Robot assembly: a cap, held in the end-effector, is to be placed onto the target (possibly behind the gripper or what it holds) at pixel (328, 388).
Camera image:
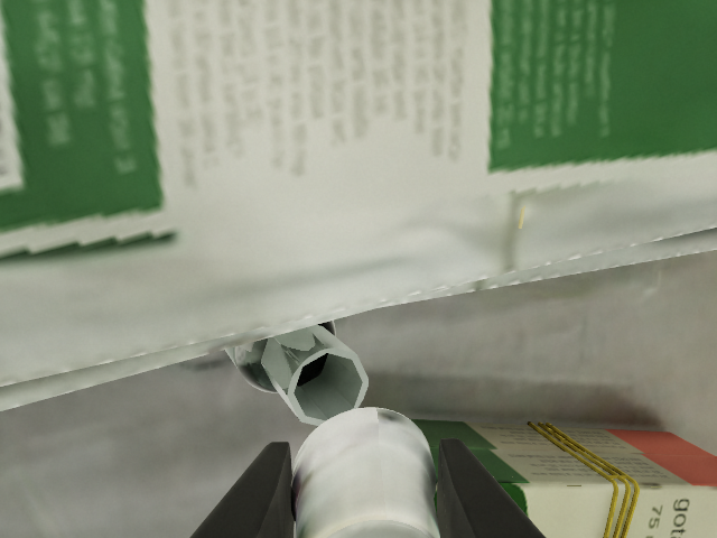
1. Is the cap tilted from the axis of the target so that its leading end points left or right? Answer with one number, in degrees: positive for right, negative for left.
17
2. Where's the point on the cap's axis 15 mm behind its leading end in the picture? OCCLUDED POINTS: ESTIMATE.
(365, 520)
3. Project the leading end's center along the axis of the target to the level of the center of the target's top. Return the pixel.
(300, 391)
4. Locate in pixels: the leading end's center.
(361, 468)
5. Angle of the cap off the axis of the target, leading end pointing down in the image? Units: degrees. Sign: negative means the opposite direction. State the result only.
-2
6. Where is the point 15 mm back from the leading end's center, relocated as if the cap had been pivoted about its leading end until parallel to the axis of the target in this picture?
(397, 513)
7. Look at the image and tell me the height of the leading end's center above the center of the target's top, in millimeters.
37.0 mm
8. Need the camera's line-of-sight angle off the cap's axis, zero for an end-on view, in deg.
27°
